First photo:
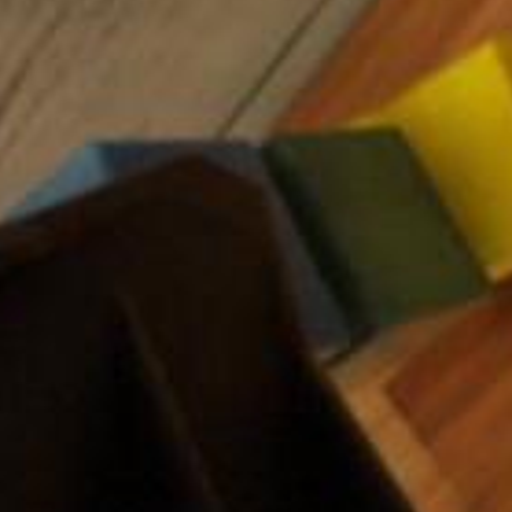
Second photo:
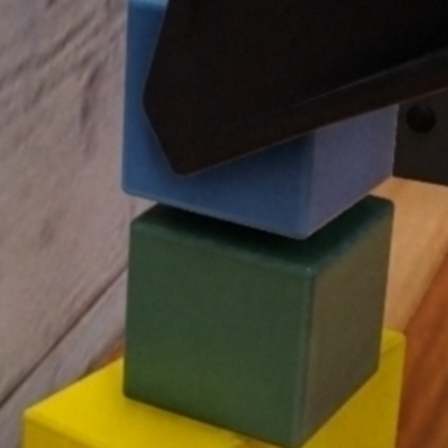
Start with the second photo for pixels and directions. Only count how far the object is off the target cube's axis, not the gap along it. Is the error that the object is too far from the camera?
No

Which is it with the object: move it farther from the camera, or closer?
Move it farther from the camera, 1.1 mm.

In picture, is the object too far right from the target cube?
No

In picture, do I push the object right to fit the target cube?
Yes

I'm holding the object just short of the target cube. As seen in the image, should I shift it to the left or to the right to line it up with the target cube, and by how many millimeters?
To the right, 1.2 mm

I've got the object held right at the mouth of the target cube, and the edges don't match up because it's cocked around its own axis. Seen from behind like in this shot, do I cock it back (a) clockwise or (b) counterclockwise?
b

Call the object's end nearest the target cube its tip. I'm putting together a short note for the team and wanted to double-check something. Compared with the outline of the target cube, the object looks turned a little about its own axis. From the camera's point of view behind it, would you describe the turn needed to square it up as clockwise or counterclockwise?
Counterclockwise

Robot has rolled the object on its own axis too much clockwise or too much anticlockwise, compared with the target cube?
clockwise

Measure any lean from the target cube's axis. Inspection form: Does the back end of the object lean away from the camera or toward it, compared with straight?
The back end leans 2° away from the camera.

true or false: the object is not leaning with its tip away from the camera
true

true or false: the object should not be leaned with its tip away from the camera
false
